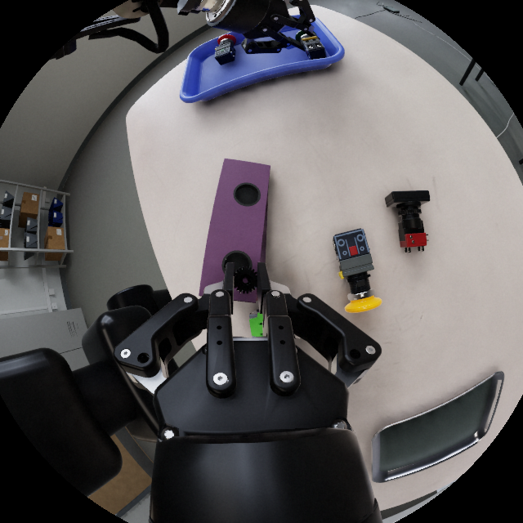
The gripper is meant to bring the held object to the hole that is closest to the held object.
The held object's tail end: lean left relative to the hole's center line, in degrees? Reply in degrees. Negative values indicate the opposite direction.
3
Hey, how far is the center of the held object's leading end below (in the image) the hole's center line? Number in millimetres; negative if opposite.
16
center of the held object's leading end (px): (245, 281)
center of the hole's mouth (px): (237, 265)
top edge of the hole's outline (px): (237, 252)
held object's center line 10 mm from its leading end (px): (245, 279)
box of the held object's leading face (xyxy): [232, 268, 257, 293]
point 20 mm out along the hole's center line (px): (238, 261)
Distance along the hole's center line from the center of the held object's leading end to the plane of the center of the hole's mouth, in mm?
Unclear from nearly end-on: roughly 8 to 28 mm. A side view would settle it.
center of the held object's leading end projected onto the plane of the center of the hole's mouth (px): (243, 282)
